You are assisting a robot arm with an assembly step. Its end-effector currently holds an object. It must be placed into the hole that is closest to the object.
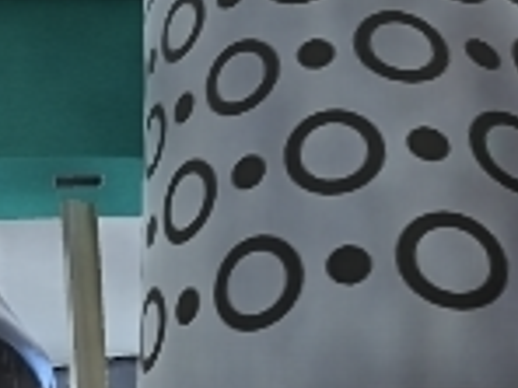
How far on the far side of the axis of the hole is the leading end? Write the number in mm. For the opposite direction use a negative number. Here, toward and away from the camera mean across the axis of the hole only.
-3.1
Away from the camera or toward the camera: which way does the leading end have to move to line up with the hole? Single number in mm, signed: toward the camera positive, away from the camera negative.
-3.1
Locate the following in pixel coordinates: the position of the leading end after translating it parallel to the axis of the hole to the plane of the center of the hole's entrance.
(75, 175)
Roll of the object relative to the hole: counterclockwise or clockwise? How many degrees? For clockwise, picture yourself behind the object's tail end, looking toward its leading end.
Hard to tell from this view: probably between 50° clockwise and 5° clockwise. I'd look again from closer, or from another side.
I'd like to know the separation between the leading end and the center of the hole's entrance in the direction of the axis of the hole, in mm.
6.9 mm
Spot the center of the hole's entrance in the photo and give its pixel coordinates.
(78, 181)
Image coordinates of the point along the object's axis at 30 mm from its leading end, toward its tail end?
(87, 335)
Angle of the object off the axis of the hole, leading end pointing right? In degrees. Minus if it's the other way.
1
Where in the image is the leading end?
(78, 204)
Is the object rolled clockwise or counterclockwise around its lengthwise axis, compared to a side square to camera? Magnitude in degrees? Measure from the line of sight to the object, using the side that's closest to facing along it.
Hard to tell from this view: probably between 61° clockwise and 15° clockwise. I'd look again from closer, or from another side.
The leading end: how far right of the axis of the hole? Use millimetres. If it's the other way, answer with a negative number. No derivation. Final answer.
-0.4
